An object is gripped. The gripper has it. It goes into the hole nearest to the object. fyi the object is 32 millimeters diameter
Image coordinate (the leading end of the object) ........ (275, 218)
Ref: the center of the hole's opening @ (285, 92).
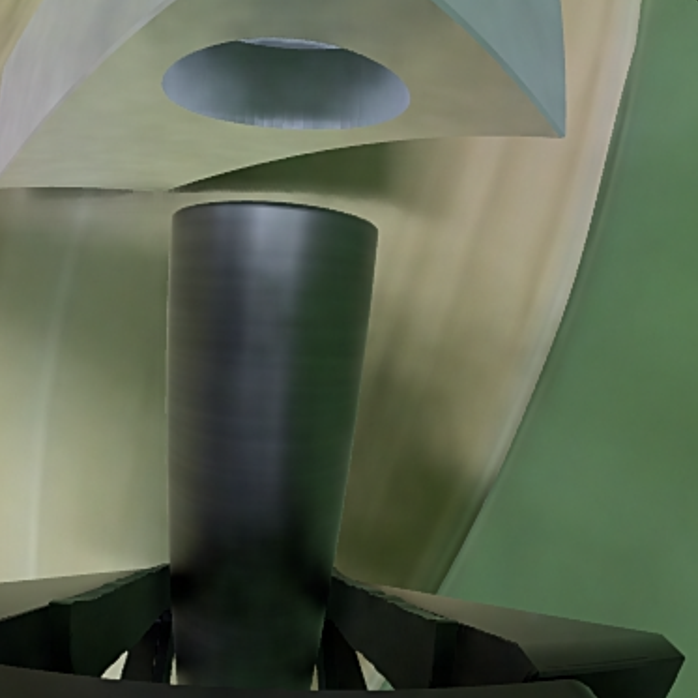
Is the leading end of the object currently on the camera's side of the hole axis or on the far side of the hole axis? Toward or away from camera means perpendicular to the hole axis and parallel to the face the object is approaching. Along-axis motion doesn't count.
Far side

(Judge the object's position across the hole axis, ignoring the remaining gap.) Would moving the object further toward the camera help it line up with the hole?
Yes

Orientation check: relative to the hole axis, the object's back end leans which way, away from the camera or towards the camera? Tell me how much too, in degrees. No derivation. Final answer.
0 deg

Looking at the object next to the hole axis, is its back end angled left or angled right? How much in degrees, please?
0 deg
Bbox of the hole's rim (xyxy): [161, 38, 409, 129]
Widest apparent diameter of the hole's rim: 248 px
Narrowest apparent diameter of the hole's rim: 89 px
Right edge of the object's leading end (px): (376, 230)
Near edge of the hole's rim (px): (290, 38)
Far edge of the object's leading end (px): (274, 230)
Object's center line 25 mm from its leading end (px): (264, 368)
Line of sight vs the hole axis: 66 deg
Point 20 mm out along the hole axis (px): (275, 221)

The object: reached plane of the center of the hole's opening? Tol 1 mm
No
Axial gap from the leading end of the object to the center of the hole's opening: 17.8 mm
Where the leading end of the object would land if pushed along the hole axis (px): (283, 118)
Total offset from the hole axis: 11.3 mm
